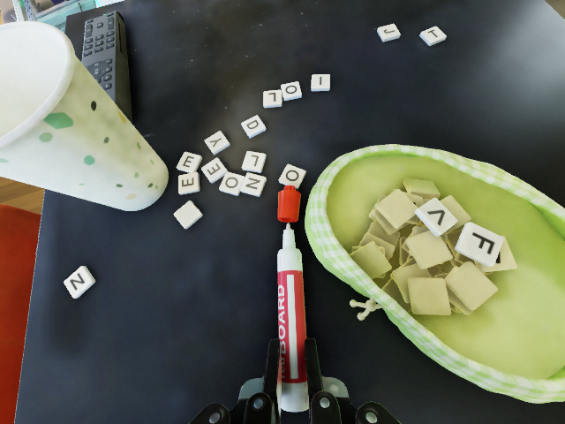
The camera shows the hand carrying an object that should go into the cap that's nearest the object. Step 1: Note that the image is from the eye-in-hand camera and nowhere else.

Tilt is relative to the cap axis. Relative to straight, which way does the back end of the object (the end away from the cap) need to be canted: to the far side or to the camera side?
Far side
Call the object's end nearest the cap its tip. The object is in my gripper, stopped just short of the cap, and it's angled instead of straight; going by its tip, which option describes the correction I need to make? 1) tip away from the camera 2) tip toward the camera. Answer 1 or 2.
2
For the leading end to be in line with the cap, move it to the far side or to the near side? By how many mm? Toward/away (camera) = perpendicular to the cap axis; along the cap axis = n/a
Hard to tell from this view: somewhere between 10.0 mm to the near side and 2.0 mm to the far side. I'd look again from closer, or from another side.
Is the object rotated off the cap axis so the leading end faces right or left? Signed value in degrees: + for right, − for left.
-5.4
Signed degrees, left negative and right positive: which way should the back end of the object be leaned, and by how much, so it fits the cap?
-5.4°
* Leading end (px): [288, 223]
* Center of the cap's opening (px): [287, 219]
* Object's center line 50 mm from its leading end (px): [290, 289]
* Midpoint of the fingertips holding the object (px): [293, 351]
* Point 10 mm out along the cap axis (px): [287, 232]
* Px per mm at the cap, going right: 1.3
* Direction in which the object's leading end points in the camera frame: [-0.03, -0.91, 0.42]
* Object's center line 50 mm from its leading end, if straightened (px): [284, 289]
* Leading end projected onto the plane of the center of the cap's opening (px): [288, 220]
